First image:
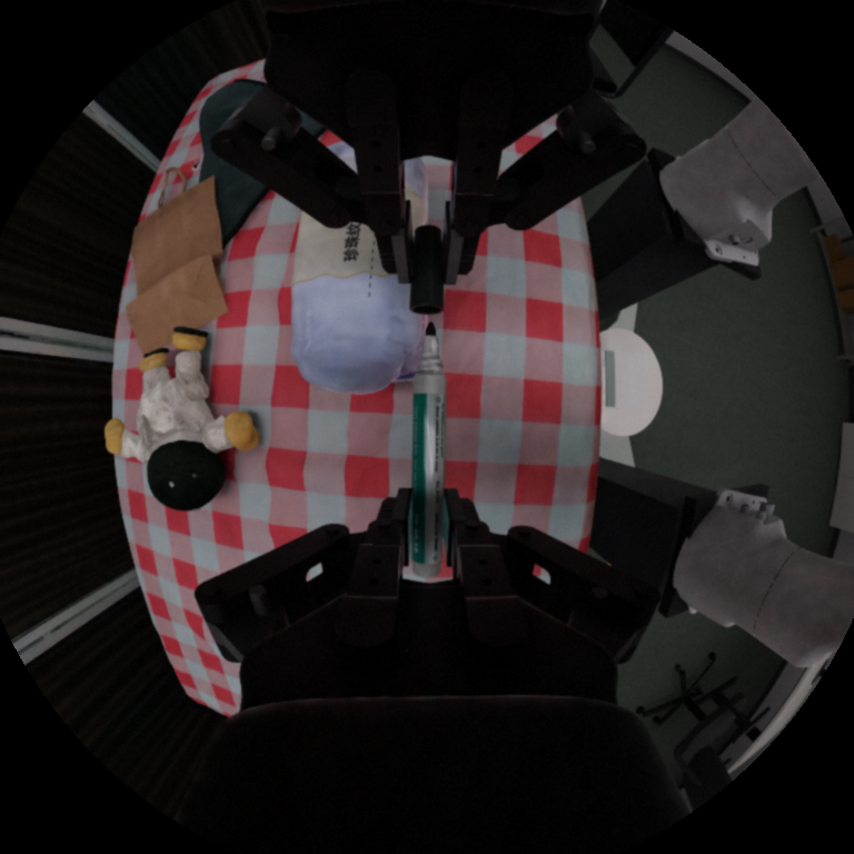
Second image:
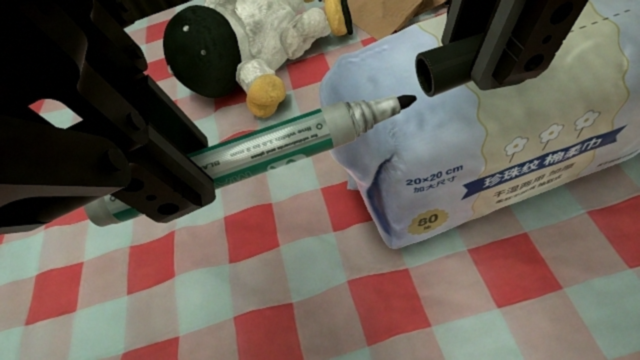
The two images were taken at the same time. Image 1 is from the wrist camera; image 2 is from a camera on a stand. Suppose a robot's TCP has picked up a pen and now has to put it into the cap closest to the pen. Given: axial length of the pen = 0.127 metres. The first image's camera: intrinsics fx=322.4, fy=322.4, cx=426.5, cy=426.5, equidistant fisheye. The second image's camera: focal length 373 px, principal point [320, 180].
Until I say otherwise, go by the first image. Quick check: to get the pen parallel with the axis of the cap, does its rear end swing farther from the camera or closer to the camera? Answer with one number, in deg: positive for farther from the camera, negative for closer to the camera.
1
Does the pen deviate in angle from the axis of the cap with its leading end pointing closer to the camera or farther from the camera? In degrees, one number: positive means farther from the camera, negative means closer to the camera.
1
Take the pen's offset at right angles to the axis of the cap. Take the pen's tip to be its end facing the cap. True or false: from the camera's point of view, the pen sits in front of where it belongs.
False
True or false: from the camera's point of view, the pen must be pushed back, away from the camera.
False
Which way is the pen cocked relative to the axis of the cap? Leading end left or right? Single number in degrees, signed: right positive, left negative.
0
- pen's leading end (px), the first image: [430, 322]
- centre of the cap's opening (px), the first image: [426, 309]
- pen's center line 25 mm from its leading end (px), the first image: [430, 372]
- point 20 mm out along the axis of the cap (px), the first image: [426, 351]
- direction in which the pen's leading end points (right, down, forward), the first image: [0.02, -1.00, -0.05]
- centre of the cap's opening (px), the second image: [424, 75]
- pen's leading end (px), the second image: [416, 97]
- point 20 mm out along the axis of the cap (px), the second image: [372, 94]
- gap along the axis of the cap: 4 mm
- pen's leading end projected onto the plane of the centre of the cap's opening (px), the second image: [426, 93]
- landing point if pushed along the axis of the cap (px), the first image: [431, 314]
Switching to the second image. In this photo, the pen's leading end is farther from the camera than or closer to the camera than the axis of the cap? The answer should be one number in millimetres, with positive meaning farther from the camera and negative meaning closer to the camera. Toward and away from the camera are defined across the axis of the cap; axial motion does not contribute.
4
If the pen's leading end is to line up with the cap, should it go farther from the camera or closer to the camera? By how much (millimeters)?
4 mm closer
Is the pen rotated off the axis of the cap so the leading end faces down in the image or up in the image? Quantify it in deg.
1° down
